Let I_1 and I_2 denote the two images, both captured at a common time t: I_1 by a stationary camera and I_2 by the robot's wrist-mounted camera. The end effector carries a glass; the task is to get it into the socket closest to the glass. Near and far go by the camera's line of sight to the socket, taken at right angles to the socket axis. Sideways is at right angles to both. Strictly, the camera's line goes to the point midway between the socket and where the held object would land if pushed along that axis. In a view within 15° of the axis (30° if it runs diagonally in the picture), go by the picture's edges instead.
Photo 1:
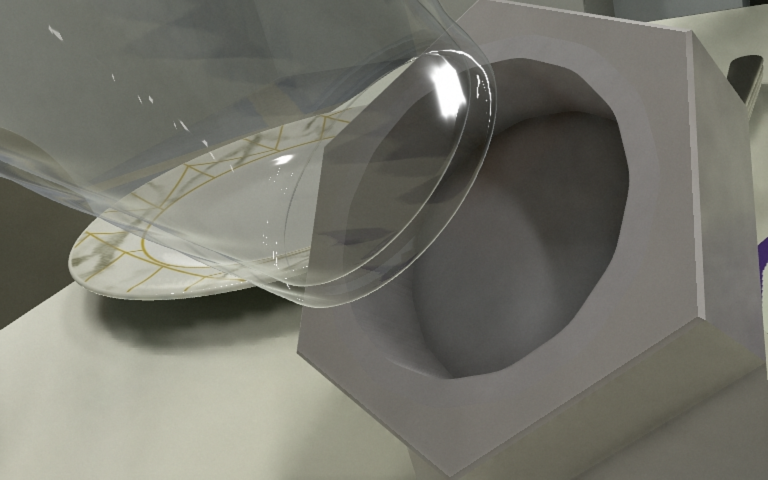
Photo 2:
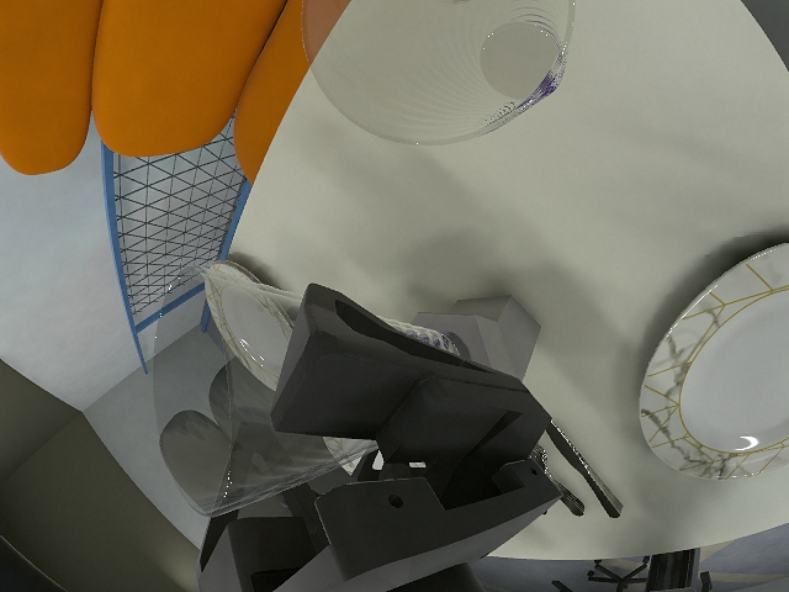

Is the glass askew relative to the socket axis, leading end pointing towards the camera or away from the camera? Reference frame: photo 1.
towards

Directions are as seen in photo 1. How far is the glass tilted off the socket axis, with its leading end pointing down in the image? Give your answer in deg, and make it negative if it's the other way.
5.3

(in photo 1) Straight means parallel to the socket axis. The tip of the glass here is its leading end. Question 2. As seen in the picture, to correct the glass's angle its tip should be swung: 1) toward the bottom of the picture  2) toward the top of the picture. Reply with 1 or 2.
2

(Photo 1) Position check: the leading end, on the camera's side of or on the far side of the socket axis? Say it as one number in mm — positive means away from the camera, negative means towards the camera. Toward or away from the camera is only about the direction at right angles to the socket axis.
7.7

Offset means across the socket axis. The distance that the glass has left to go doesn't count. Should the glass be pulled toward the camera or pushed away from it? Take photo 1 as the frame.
pulled
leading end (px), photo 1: (375, 169)
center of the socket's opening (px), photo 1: (466, 211)
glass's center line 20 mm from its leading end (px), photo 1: (294, 109)
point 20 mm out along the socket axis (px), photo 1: (402, 172)
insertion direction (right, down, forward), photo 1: [0.64, 0.32, 0.70]
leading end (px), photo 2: (423, 373)
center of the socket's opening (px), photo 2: (433, 375)
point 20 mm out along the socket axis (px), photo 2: (413, 373)
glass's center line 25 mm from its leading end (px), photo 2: (400, 376)
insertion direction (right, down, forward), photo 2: [0.72, 0.23, 0.66]
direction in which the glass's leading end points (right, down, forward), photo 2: [0.60, 0.12, 0.79]
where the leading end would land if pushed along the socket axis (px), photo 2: (442, 375)
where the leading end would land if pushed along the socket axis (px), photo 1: (436, 205)
